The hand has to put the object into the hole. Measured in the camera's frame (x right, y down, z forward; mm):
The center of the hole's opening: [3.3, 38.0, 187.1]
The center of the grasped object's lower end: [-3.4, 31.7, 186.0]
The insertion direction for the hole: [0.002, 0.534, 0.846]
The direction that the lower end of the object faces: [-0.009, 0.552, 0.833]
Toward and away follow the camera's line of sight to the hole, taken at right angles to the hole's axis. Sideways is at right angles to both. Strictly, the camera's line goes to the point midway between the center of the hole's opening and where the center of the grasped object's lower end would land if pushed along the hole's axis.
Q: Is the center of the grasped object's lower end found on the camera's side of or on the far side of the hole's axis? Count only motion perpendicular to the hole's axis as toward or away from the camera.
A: far side
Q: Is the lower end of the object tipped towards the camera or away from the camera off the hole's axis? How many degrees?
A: towards, 1°
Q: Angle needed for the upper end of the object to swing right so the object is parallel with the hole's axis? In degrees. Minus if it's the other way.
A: -1
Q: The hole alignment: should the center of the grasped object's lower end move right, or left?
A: right
